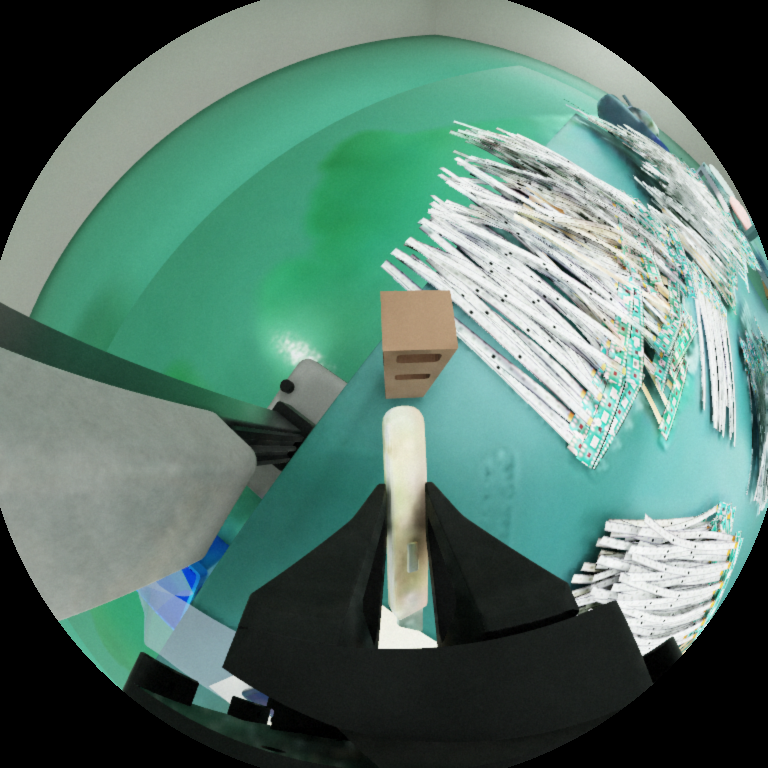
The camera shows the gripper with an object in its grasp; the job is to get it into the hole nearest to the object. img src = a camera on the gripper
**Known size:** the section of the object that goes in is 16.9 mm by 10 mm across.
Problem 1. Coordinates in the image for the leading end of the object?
(402, 406)
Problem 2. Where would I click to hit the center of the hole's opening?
(418, 358)
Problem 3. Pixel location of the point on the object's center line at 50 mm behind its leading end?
(406, 523)
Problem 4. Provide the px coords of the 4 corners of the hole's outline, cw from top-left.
(396, 354), (443, 353), (438, 362), (396, 363)
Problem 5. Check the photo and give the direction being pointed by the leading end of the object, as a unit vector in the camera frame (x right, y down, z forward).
[-0.03, -0.98, 0.21]
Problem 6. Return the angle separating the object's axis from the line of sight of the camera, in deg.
82.7°
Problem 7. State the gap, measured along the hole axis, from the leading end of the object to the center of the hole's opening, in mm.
19.4 mm
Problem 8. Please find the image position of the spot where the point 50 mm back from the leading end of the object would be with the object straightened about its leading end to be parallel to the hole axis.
(407, 523)
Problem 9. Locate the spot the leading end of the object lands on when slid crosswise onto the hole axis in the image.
(421, 404)
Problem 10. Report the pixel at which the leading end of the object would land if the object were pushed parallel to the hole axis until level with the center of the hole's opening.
(400, 362)
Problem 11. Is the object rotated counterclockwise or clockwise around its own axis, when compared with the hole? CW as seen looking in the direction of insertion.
clockwise
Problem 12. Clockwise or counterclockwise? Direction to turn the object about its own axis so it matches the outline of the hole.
counterclockwise
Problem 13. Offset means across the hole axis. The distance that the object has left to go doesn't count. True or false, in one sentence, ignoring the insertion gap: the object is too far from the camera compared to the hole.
True, it is too far from the camera.
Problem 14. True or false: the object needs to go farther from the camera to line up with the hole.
False
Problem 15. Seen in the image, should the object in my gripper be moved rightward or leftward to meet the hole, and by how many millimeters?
Rightward, 8.0 mm
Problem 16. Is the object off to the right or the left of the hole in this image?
The left
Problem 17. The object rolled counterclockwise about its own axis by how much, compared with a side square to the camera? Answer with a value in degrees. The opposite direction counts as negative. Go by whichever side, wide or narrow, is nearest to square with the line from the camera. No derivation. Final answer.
-23.5
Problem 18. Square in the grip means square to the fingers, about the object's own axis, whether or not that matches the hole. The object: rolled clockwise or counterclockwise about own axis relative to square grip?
clockwise
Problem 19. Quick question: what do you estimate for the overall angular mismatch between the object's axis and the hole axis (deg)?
0.4°
